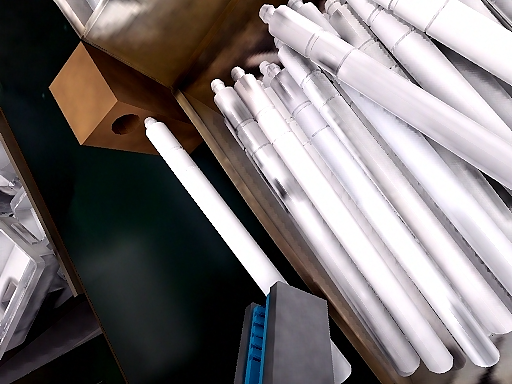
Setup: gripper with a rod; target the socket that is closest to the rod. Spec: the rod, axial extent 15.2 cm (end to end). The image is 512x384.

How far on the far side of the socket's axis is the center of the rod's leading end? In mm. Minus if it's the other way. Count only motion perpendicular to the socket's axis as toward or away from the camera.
3.5
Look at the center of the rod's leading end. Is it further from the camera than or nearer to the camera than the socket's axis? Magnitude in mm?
3.5 mm further
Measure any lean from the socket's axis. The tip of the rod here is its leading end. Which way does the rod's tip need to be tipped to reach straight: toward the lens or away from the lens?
Toward the lens, by 9°.
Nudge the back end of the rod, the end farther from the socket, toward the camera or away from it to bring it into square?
Away from it
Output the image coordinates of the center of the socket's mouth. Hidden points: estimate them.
(126,124)
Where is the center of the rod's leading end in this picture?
(148,120)
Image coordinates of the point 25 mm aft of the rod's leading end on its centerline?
(171,150)
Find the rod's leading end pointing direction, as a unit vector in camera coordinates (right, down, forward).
[-0.61, -0.72, 0.34]
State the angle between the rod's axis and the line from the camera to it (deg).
47
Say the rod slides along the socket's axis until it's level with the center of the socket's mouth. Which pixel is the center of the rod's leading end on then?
(147,118)
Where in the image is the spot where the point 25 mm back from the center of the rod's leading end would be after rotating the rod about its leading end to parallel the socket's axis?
(170,155)
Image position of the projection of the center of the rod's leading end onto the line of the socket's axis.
(128,127)
